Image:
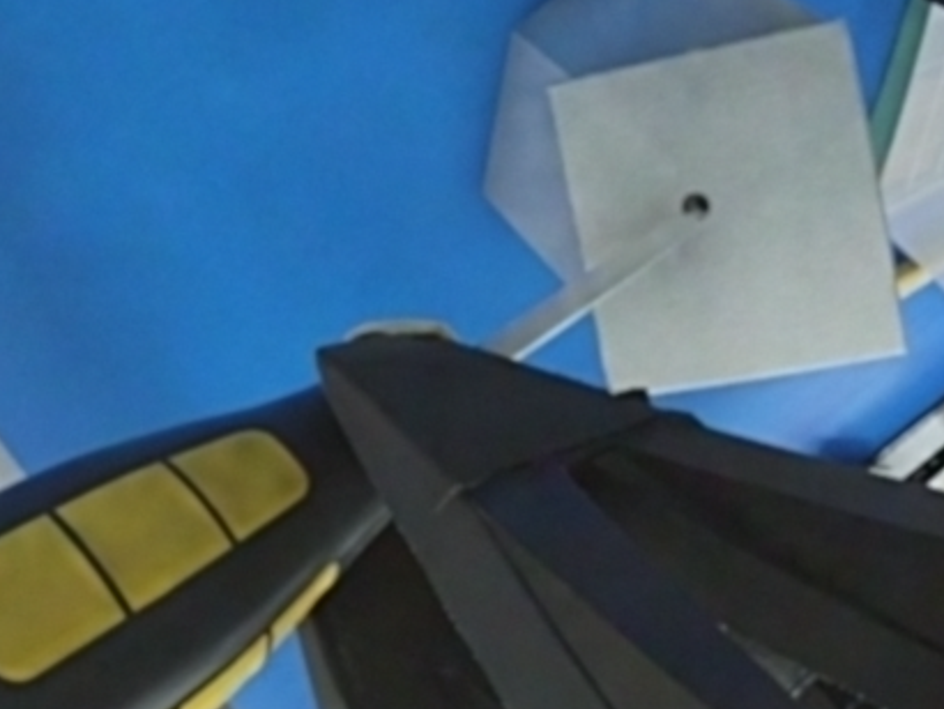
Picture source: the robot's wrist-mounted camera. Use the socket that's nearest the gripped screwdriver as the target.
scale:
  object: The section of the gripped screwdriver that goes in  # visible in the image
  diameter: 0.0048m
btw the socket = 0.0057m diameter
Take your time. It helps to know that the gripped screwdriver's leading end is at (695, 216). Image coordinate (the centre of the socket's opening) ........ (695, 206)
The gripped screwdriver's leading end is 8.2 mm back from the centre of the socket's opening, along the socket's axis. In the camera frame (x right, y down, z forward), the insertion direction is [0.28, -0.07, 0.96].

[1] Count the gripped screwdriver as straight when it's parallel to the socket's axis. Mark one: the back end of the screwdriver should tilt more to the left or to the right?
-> right
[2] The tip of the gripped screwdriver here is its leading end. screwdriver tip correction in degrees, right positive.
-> -14
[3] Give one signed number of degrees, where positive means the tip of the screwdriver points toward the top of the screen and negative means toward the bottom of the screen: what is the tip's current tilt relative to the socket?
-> 11
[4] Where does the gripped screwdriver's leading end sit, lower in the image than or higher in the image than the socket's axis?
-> Lower
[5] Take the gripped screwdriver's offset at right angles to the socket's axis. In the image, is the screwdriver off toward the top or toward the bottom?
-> Bottom
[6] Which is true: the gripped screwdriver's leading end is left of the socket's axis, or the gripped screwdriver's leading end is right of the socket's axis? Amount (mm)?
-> Right, 1.2 mm
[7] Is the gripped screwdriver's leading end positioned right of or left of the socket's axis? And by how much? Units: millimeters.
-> Right, 1.2 mm
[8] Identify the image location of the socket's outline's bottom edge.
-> (695, 221)
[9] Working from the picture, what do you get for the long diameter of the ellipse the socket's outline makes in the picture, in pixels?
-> 29 px
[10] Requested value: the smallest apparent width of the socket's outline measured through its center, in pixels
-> 28 px
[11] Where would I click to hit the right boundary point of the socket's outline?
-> (710, 207)
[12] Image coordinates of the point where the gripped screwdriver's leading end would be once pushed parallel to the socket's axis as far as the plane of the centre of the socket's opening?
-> (701, 212)
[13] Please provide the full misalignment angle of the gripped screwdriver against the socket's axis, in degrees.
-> 18°
